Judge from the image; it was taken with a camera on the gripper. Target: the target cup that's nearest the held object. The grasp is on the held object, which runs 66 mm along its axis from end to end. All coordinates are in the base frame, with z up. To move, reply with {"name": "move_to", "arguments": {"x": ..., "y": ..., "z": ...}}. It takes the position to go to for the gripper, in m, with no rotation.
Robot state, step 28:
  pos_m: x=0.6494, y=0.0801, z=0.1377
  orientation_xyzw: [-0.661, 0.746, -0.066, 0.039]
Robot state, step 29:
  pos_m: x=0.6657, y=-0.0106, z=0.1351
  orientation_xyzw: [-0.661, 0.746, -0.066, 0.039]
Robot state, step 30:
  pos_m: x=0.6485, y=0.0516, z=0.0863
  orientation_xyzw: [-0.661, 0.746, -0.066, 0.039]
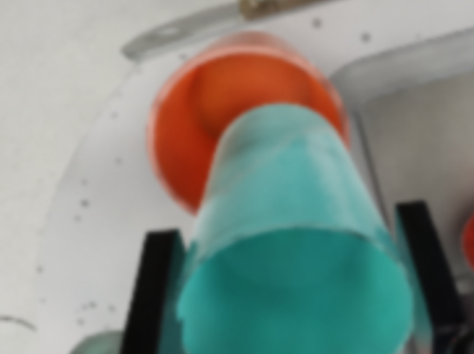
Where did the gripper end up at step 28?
x=0.6494, y=0.0801, z=0.1377
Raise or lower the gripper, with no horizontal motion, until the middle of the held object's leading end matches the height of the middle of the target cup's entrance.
{"name": "move_to", "arguments": {"x": 0.6485, "y": 0.0516, "z": 0.0852}}
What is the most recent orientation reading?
[-0.661, 0.746, -0.066, 0.039]
